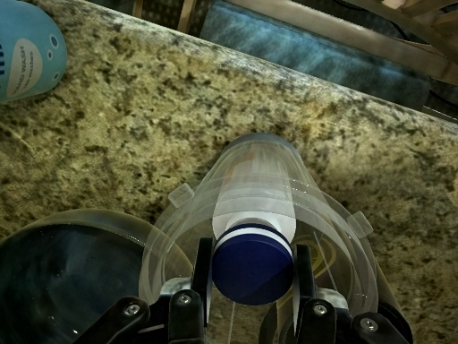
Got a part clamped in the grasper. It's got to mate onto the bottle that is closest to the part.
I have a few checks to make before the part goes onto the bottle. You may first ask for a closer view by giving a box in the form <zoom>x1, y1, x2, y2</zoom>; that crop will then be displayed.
<zoom>210, 190, 330, 310</zoom>
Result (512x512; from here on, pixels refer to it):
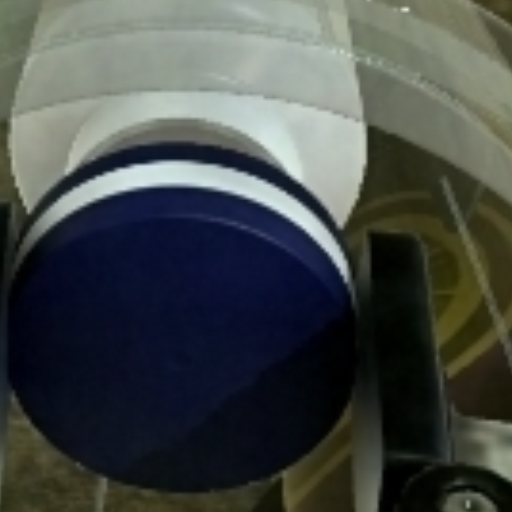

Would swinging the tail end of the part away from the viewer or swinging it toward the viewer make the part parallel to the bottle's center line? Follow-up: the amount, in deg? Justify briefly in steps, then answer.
If it were straight, the part would be seen about 33° from end-on
It's seen about 38° from end-on
Its tail end leans 38 - 33 = 5° away from the viewer, so its leading end points toward the viewer
Final answer: Toward, 5°

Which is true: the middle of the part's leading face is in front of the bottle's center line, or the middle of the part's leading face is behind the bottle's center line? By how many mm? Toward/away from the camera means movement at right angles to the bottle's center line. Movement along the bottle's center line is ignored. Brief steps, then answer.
Leading end at [181, 284], bottle at [181, 228]
Gap along the axis ≈ 16.1 mm
Pushed straight on, it lands at [185, 213]
Its miss has a component of 15.2 px toward the viewer
Scale that way ≈ 6.85 px/mm
Offset = 15.2 / 6.85 = 2.2 mm
Final answer: In front, 2.2 mm

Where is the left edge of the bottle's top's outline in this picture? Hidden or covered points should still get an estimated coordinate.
[56, 219]

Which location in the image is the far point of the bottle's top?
[174, 334]

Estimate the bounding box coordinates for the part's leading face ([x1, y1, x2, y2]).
[12, 139, 354, 417]

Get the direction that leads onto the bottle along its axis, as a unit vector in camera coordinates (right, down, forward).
[0.09, -0.34, 0.93]

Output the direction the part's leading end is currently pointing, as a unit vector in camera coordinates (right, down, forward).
[0.09, -0.42, 0.90]

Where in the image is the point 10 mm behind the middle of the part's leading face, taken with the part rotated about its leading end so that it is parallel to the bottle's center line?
[178, 335]

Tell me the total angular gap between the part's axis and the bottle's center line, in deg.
5°
